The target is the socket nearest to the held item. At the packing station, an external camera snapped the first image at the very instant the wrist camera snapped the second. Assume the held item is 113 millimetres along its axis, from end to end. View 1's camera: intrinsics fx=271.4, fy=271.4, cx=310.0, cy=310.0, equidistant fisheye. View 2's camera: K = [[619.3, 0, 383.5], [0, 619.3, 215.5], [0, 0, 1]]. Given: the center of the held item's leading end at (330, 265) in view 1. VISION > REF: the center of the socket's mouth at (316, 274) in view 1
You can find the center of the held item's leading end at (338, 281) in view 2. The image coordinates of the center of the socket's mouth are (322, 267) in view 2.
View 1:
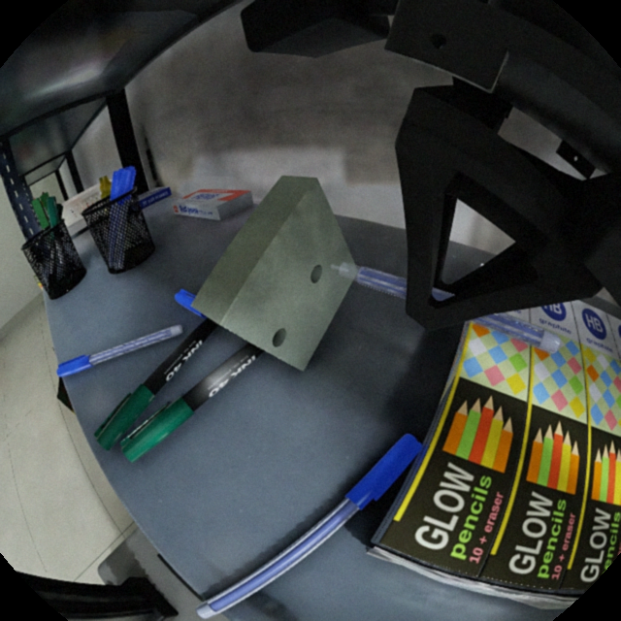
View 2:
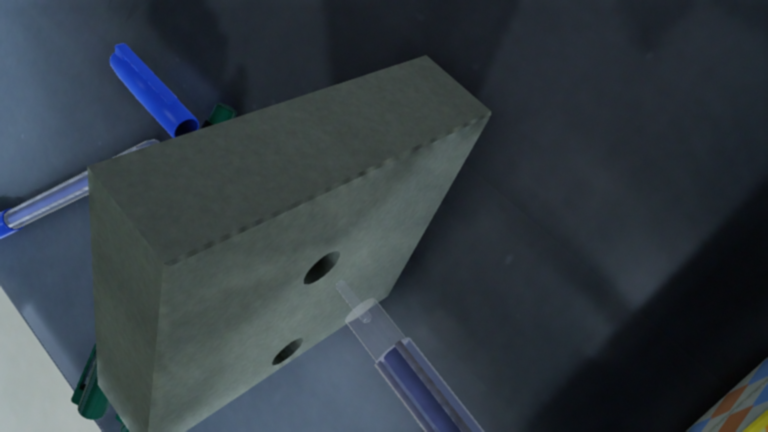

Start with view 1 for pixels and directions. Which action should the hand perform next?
Swing the held item's tail end 4 degrees farther from the camera, pivoting on its leading end. Shift the held item 6.4 mm down in the image. Then push it straight in.
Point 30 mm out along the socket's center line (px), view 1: (367, 291)
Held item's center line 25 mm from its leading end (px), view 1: (373, 278)
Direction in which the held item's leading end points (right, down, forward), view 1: [-0.76, -0.32, 0.56]
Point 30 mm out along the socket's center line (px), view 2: (413, 369)
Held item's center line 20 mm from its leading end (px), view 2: (397, 357)
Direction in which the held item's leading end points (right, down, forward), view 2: [-0.61, -0.71, 0.35]
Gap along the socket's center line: 6.9 mm
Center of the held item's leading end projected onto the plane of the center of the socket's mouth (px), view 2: (317, 258)
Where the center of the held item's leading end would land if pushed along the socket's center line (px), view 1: (319, 262)
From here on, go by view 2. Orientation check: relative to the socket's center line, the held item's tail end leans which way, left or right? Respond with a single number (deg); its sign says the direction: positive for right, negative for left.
-4
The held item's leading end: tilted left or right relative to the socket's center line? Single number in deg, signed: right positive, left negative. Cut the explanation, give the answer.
4
